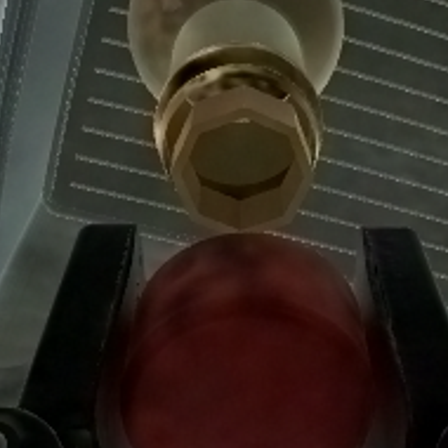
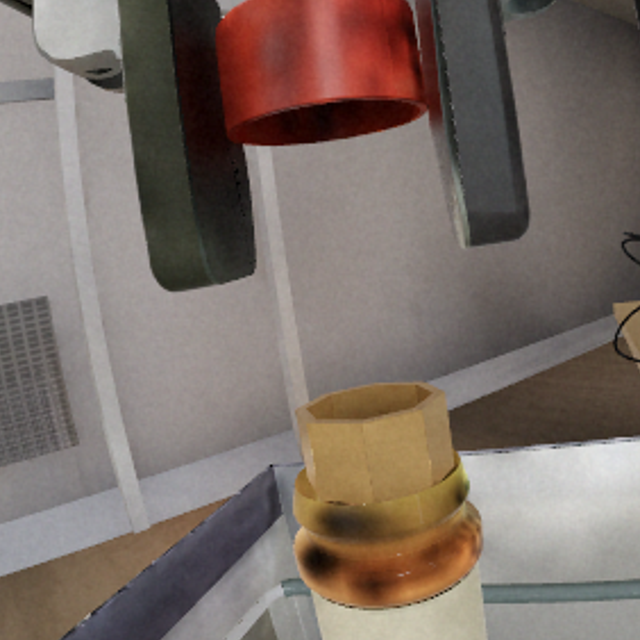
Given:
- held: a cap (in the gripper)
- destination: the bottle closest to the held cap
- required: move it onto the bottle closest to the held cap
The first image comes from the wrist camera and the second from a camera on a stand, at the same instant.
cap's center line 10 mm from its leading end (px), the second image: [318, 46]
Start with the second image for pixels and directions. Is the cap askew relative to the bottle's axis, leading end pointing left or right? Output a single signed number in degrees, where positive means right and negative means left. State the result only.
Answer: 0
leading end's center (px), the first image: [247, 337]
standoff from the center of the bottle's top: 34.8 mm
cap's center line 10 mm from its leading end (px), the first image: [249, 393]
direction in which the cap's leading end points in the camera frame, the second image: [0.13, 0.98, 0.15]
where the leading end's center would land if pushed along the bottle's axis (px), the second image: [368, 408]
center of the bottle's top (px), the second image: [368, 401]
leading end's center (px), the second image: [327, 124]
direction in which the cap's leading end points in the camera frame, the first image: [-0.06, -0.54, 0.84]
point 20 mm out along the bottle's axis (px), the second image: [344, 245]
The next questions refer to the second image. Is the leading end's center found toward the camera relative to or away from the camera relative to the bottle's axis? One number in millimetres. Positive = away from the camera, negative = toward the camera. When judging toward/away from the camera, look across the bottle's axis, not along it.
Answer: -3.7
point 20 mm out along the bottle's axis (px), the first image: [243, 242]
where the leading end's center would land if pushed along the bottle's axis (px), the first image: [243, 199]
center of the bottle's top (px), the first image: [241, 175]
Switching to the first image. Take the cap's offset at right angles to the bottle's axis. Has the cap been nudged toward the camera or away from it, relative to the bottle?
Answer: Away from it
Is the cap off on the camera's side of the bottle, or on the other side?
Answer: the other side
